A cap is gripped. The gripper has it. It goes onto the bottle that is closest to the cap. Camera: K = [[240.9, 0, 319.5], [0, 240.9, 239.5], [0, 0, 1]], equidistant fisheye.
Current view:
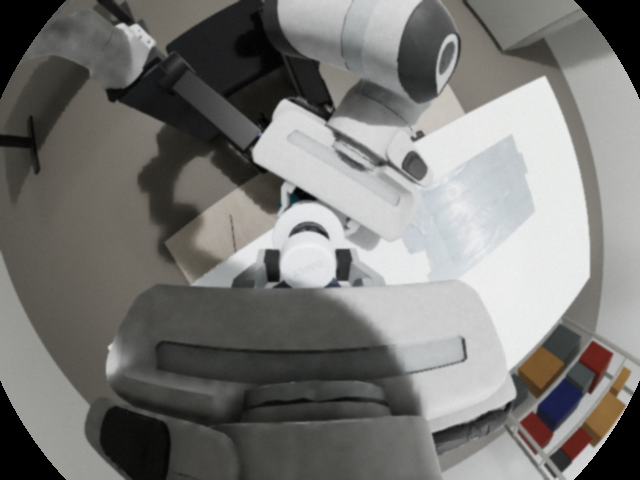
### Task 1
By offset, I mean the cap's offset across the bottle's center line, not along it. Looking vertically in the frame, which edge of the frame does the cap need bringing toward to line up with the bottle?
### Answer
The top edge
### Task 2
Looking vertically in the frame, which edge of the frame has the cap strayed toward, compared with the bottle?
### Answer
The bottom edge
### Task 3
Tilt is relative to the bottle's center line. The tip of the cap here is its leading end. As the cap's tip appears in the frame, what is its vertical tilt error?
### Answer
Tip tilted up
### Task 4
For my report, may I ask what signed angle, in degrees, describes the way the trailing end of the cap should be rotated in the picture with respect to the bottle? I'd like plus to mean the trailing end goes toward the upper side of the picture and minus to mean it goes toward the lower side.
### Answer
+14°
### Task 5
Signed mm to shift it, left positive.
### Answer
-1.6 mm
